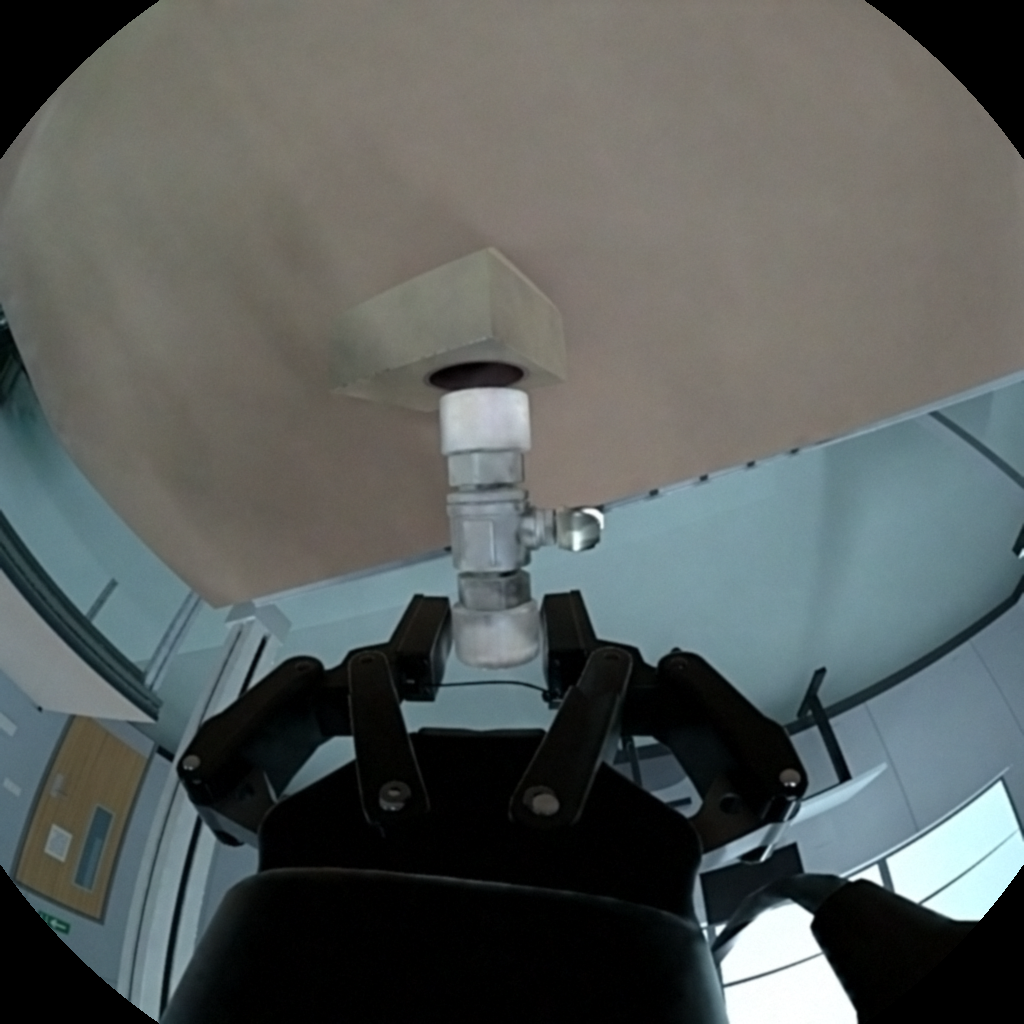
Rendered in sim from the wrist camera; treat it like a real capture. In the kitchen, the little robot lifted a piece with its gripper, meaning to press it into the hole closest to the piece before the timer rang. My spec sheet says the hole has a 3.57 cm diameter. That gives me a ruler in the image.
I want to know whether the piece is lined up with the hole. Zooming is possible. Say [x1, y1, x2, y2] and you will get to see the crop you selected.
[250, 270, 780, 800]
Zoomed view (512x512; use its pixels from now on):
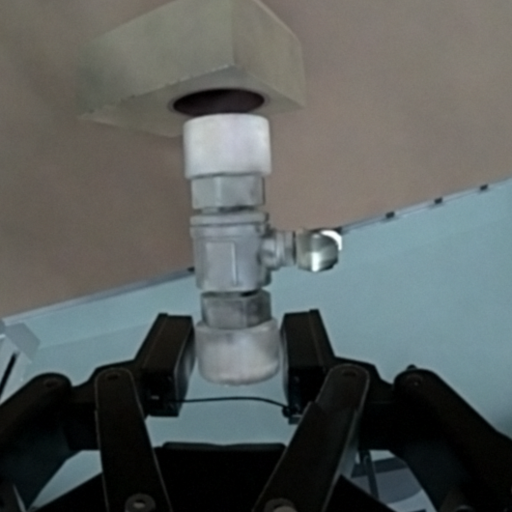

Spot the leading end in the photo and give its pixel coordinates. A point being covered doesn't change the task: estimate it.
(225, 123)

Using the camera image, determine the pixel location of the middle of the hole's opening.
(218, 104)

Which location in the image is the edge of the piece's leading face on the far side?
(226, 131)

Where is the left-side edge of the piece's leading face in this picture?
(183, 126)

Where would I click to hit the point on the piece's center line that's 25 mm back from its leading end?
(228, 186)

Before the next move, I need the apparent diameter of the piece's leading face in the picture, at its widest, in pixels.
85

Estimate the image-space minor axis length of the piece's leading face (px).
18

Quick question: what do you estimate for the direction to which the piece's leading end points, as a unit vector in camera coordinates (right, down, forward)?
[-0.05, -1.00, -0.05]

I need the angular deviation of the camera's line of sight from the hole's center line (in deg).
73

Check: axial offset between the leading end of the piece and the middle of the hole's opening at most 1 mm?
no

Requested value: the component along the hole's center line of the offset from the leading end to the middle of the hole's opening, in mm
7

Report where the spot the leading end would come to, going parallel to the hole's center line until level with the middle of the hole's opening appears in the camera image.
(224, 106)

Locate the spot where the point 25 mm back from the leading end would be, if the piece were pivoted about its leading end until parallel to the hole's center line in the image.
(229, 186)

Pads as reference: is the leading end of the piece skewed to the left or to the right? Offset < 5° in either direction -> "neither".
neither

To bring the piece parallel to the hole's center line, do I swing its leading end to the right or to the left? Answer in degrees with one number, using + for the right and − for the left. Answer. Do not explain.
-1

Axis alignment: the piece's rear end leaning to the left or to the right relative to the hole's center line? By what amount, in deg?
1° left

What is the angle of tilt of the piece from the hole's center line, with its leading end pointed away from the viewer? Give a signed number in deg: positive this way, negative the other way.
-2

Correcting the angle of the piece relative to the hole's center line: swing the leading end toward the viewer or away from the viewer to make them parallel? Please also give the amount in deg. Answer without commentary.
2° away

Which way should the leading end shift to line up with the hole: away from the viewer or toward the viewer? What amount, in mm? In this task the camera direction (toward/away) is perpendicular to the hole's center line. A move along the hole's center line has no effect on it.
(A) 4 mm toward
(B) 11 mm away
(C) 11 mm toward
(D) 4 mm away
A

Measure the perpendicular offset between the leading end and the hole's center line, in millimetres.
4
